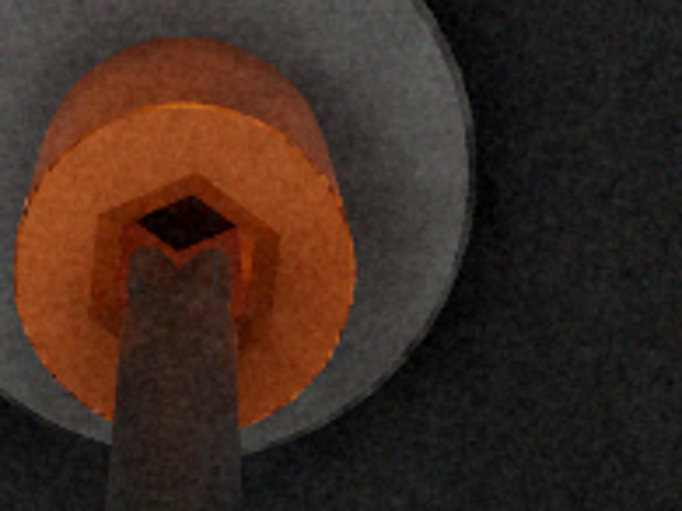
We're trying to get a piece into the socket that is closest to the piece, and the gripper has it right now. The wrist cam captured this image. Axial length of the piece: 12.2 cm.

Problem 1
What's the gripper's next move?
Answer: Tilt the piece's rear end 7.4 deg towards the camera, pivoting on its leading end. Then slide it straight in.
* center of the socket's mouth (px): [184, 276]
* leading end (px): [179, 284]
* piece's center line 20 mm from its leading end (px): [176, 392]
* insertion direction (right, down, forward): [-0.02, -0.42, 0.91]
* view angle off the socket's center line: 15.5 deg
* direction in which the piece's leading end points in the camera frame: [-0.01, -0.53, 0.85]
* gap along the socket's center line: 1.9 mm
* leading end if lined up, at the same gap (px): [184, 283]
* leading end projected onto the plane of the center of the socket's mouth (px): [179, 277]
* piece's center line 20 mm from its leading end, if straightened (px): [178, 359]
